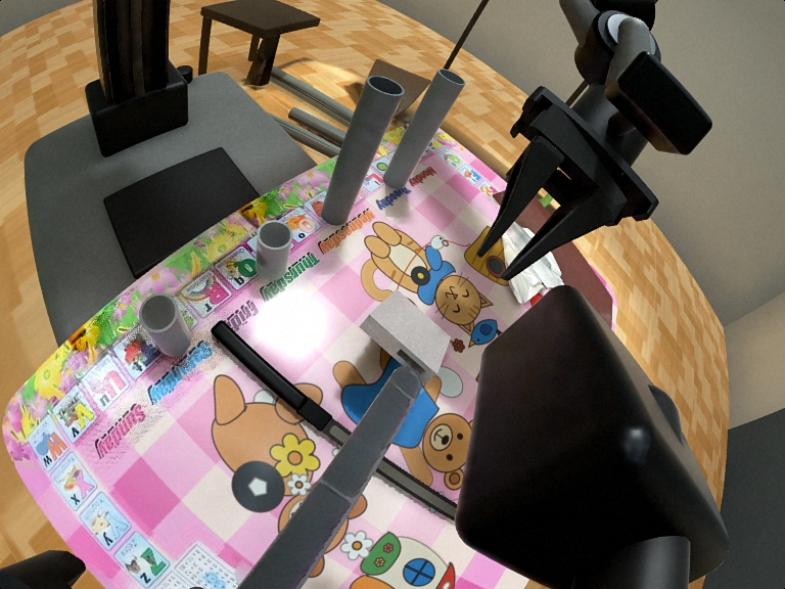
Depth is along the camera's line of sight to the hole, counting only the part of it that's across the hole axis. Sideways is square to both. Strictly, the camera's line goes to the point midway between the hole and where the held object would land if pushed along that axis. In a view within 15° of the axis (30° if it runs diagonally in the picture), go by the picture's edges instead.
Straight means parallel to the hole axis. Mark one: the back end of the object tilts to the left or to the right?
left
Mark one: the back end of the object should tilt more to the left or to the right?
right
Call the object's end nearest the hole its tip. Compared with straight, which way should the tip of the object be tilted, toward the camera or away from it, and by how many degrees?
Away from the camera, 14°
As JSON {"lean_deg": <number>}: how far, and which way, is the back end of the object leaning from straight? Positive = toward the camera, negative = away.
{"lean_deg": -14}
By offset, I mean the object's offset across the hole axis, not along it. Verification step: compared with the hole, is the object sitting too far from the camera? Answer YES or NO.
YES
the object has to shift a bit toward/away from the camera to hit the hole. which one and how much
toward, 5.8 mm
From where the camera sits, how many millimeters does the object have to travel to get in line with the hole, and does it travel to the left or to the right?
3.5 mm, to the left
